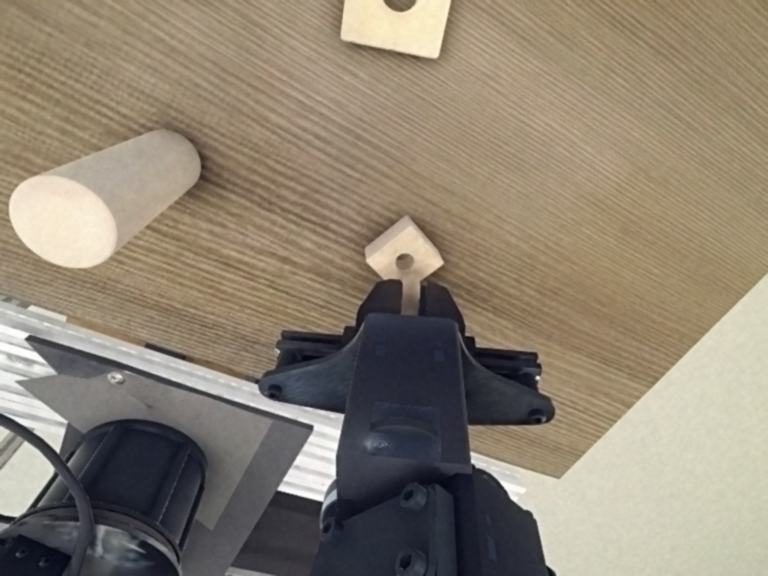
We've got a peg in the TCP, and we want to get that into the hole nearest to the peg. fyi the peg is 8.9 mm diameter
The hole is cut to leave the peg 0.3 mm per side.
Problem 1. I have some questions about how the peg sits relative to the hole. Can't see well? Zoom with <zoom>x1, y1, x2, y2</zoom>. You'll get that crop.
<zoom>360, 240, 460, 340</zoom>
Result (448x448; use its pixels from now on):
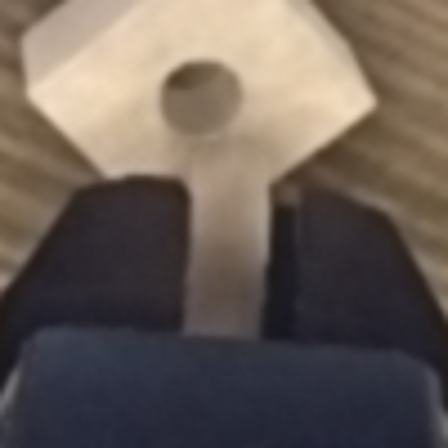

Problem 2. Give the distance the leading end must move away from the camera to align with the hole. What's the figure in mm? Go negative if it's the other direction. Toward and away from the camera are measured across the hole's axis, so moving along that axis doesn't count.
-8.4

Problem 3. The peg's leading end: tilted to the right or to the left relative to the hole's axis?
Right

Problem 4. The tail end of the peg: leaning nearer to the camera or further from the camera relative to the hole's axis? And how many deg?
0.4° further
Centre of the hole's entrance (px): (201, 100)
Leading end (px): (231, 164)
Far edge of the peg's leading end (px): (241, 196)
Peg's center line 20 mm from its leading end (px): (226, 256)
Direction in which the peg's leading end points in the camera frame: [0.09, -0.52, 0.85]
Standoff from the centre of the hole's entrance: 1.7 mm
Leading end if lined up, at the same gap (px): (203, 106)
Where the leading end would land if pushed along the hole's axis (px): (229, 158)
